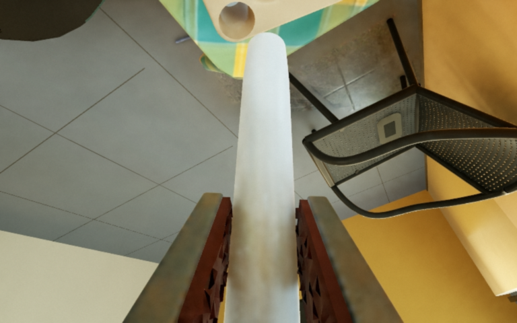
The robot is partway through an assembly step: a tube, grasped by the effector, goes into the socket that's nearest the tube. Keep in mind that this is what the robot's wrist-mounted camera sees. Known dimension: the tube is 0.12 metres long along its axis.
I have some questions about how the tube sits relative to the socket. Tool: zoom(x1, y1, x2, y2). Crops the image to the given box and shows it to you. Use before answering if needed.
zoom(160, 0, 400, 240)
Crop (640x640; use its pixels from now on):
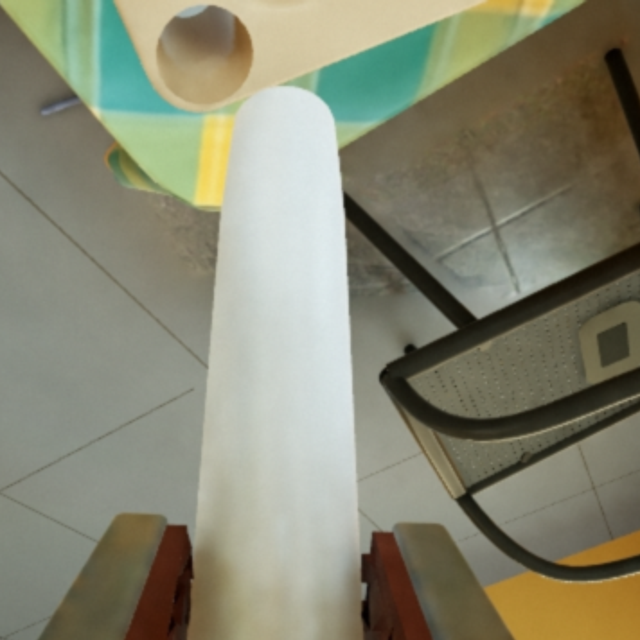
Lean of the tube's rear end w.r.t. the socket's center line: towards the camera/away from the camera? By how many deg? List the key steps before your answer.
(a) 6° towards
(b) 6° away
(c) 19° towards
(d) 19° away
If it were straight, the tube would be seen about 33° from end-on
It's seen about 39° from end-on
Its rear end leans 39 - 33 = 6° away from the camera, so its leading end points towards the camera
Answer: b
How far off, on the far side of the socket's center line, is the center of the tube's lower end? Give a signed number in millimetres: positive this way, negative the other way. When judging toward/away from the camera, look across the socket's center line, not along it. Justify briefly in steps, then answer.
Leading end at x=283, y=129, socket at x=204, y=56
Gap along the axis ≈ 23.8 mm
Pushed straight in, it lands at x=256, y=53
Its miss has a component of 14.7 px away from the camera
Scale that way ≈ 5.97 px/mm
Offset = 14.7 / 5.97 = 2.5 mm
Answer: 2.5
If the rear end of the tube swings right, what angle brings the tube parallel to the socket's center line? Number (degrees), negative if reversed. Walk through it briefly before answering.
Leading end at x=283, y=129
50 mm back along its center line: x=278, y=422
If it were straight, that would be at x=374, y=379
The difference has a component of 104.7 px left
At about 8.97 px/mm, that's 104.7 / 8.97 = 11.7 mm
Its rear end leans asin(11.7 / 50) = 14° that way, so its leading end points right
Answer: 14
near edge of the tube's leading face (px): x=270, y=85
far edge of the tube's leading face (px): x=295, y=168
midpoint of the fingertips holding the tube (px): x=276, y=598
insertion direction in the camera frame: [-0.18, -0.79, 0.59]
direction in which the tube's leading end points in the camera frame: [0.03, -0.88, 0.47]
